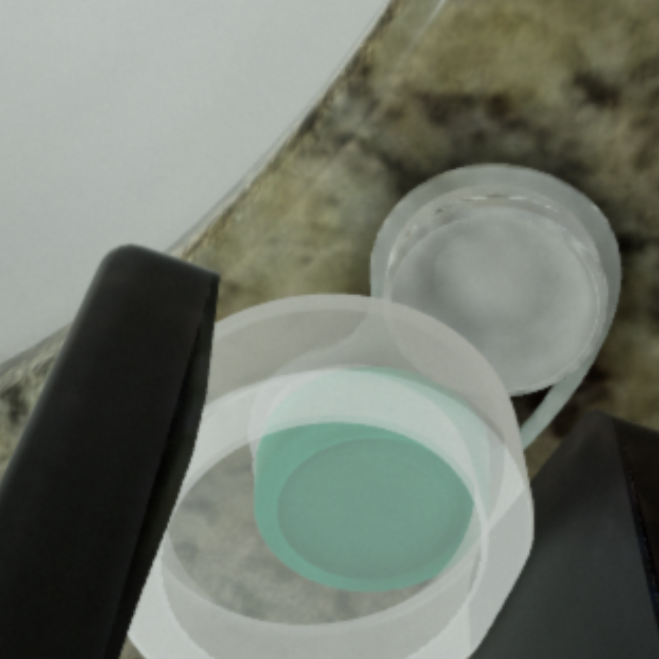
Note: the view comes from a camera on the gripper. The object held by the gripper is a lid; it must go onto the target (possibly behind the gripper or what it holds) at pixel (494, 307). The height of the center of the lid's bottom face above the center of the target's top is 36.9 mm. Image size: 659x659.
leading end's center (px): [323, 473]
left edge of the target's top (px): [381, 294]
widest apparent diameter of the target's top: 226 px
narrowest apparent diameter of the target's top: 191 px
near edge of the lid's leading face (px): [332, 291]
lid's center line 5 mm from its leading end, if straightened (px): [311, 523]
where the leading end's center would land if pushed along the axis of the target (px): [379, 237]
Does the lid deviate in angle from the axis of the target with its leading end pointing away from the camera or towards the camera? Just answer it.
away
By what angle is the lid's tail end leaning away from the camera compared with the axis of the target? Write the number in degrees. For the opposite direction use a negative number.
-6
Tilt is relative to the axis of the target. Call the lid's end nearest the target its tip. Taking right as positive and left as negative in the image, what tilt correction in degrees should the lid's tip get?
11°
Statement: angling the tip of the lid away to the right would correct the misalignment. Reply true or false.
true
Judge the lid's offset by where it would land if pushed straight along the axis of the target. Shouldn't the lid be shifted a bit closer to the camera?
No
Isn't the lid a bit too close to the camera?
Yes
